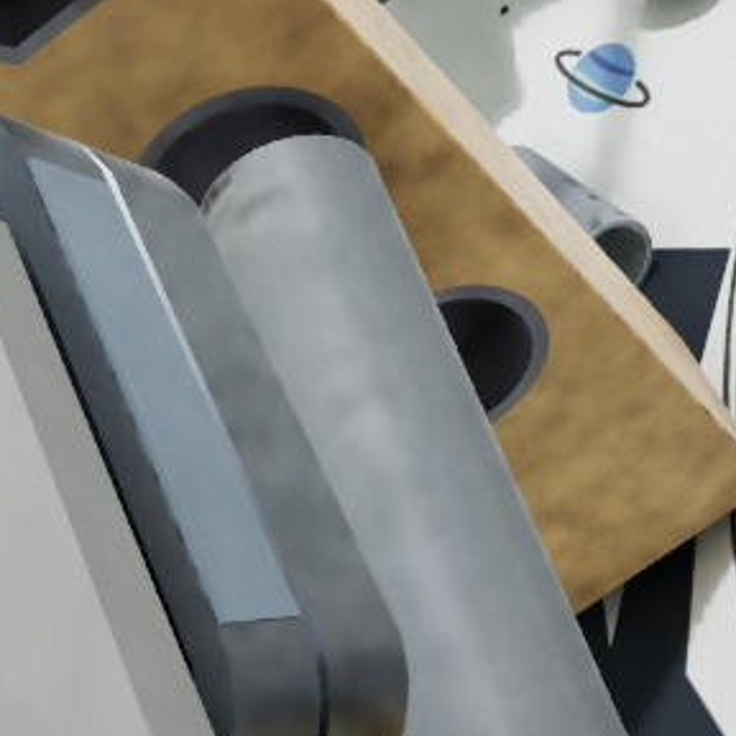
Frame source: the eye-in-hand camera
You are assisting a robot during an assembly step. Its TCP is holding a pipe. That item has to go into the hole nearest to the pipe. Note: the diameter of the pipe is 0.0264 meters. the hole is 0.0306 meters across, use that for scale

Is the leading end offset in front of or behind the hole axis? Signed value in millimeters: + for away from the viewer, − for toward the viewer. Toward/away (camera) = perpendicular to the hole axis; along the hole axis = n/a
-3
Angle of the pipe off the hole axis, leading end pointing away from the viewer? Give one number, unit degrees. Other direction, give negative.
-9
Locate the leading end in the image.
(288, 199)
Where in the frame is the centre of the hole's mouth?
(248, 187)
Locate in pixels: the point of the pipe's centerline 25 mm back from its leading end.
(342, 343)
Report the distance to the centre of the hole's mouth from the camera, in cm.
23.6 cm
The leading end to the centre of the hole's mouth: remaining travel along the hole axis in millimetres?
8 mm
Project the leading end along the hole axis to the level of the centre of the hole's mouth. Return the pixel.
(273, 163)
